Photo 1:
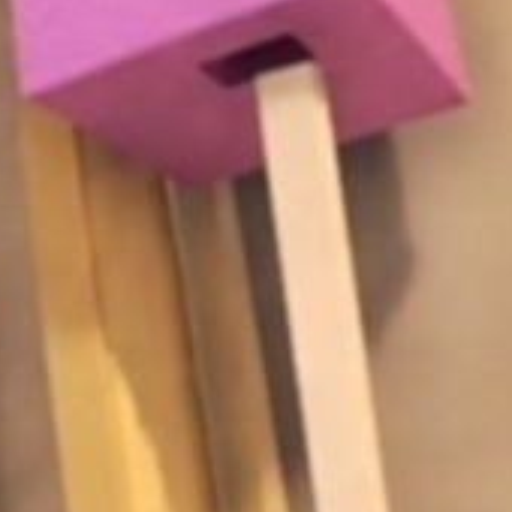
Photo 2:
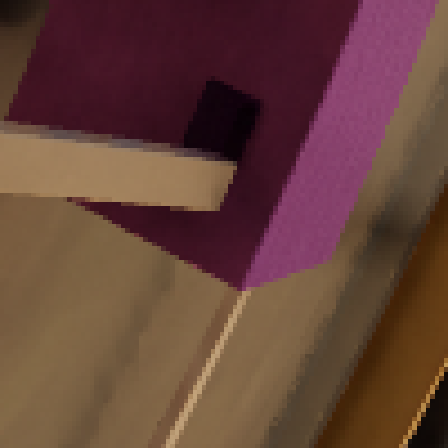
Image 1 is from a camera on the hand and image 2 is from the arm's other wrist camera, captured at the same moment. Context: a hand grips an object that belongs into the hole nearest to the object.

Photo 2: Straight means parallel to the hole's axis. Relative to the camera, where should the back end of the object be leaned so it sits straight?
Toward the camera
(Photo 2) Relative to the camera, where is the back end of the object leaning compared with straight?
Away from the camera
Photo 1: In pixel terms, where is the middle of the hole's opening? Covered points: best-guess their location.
[257, 61]
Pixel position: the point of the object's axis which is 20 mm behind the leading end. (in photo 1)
[324, 269]
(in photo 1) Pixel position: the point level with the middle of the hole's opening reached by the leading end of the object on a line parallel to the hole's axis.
[281, 35]
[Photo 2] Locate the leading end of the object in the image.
[216, 181]
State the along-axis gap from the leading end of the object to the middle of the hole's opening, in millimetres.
4.2
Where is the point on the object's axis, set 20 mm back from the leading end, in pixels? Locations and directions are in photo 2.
[133, 178]
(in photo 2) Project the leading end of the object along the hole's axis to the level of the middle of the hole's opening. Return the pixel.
[229, 179]
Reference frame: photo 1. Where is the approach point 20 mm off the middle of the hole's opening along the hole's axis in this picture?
[288, 242]
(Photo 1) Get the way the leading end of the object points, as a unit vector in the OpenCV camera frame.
[-0.17, -0.99, 0.01]
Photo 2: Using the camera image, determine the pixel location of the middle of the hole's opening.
[218, 132]
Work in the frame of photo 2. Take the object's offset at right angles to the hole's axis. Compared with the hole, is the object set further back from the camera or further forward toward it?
Further forward
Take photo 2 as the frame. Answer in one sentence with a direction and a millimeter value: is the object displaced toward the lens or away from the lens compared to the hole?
It is displaced 0.7 mm toward the lens.
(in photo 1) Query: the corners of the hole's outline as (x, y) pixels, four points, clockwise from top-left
[193, 65], [290, 31], [319, 58], [226, 90]
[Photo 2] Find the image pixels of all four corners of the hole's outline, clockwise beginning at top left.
[209, 75], [264, 101], [227, 189], [173, 161]
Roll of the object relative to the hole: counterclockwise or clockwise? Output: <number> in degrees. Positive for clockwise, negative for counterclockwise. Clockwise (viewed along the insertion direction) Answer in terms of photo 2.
-0.5
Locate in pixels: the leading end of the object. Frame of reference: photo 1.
[288, 73]
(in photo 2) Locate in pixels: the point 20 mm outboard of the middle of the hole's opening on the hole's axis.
[152, 139]
